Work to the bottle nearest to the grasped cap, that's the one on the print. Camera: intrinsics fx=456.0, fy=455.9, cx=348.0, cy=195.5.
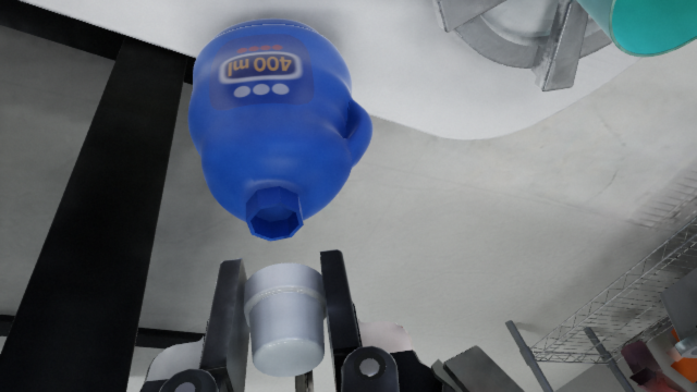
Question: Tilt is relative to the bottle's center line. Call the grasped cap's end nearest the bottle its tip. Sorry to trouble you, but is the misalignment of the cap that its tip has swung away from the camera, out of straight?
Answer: Yes

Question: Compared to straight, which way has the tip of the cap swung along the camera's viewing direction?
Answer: Away from the camera

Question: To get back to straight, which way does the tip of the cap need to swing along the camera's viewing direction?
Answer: Toward the camera

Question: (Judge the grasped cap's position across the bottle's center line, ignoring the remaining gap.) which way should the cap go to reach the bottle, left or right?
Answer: left
